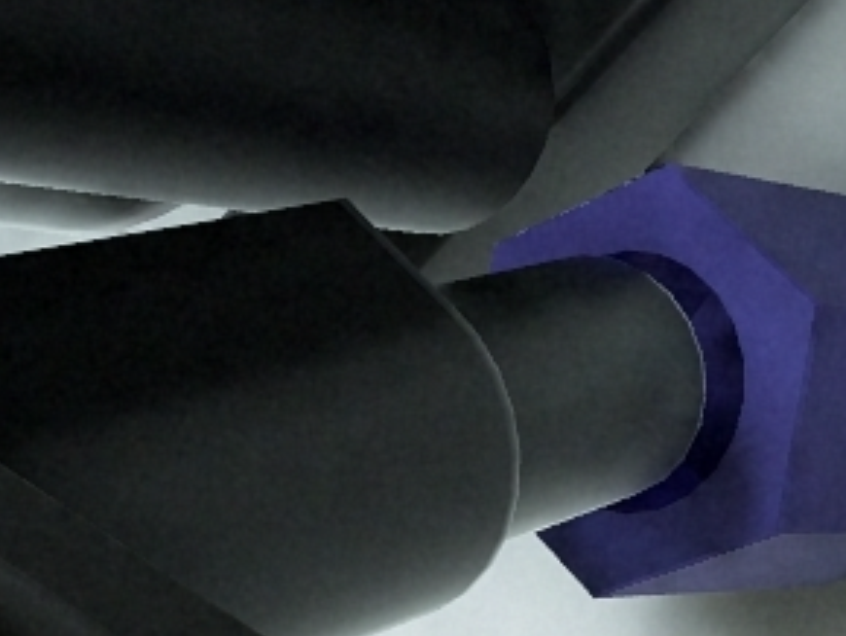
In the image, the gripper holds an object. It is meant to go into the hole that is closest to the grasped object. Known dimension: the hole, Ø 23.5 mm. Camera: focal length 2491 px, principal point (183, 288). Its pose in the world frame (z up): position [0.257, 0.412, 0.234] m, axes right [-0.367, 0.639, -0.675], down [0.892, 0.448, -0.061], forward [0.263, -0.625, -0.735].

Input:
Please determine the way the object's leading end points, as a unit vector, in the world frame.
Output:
[-0.16, -0.10, -0.98]
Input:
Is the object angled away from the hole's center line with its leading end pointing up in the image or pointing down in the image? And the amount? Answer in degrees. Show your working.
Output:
Leading end at (602, 374)
50 mm back along its center line: (236, 480)
If it were straight, that would be at (225, 350)
The difference has a component of 129.3 px down in the image
At about 13.68 px/mm, that's 129.3 / 13.68 = 9.5 mm
Its rear end leans asin(9.5 / 50) = 11° that way, so its leading end points up in the image
=> Up, 11°
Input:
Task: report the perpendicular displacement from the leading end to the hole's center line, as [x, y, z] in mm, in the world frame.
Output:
[0.7, -0.3, 0.0]
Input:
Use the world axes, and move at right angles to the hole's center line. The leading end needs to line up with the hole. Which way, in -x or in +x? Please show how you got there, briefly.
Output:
Move down in the image ≈ 0.5 mm, along [0.91, 0.42, 0.00]
Move away from the camera ≈ 0.5 mm, along [0.42, -0.91, 0.00]
x: 0.5 × 0.91 + 0.5 × 0.42 = 0.7 mm
=> +x
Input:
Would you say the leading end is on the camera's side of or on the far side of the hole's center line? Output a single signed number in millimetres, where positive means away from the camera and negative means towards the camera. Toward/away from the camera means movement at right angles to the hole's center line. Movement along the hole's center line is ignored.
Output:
-0.5
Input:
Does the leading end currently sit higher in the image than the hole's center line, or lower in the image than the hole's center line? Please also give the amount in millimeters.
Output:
Higher, 0.5 mm
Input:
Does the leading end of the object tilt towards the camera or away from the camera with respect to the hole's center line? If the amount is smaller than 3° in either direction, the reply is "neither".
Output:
neither
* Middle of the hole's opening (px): (627, 381)
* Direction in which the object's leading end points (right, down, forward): [0.66, -0.13, 0.74]
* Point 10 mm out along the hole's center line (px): (565, 377)
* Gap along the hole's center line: 5.0 mm
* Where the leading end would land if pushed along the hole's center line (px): (633, 376)
